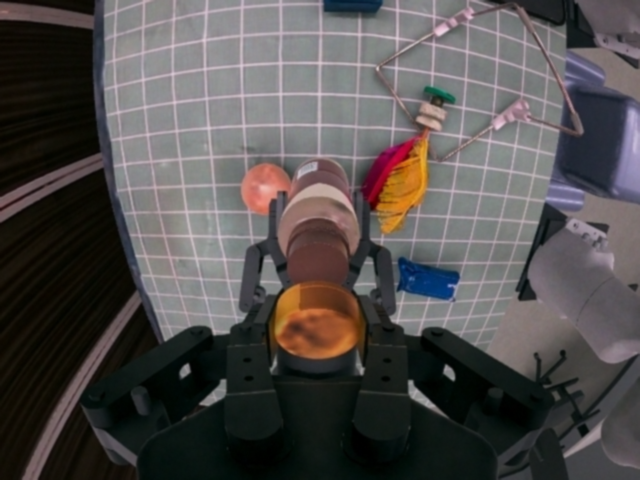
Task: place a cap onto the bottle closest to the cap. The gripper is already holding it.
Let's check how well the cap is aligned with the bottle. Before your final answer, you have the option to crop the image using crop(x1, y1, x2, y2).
crop(260, 210, 430, 380)
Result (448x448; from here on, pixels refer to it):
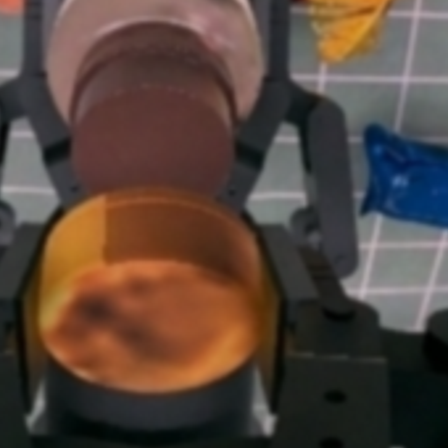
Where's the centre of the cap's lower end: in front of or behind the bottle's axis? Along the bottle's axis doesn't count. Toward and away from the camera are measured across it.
Behind
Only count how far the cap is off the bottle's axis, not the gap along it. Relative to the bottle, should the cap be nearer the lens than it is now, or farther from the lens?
Nearer
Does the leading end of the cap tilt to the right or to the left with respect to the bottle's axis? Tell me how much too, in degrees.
Left, 1 degree
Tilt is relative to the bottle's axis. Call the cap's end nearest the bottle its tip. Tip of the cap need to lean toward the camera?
No
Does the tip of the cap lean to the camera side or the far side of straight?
It leans to the camera side, by 7°.
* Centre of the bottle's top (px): (152, 157)
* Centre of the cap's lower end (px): (151, 264)
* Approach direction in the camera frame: [0.00, -0.46, 0.89]
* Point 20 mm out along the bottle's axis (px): (151, 215)
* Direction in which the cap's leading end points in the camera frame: [-0.01, -0.56, 0.83]
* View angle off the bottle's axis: 33 degrees
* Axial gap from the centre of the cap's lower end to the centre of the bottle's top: 27.7 mm
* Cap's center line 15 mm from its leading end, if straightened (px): (151, 322)
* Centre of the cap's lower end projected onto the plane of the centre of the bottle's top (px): (152, 179)
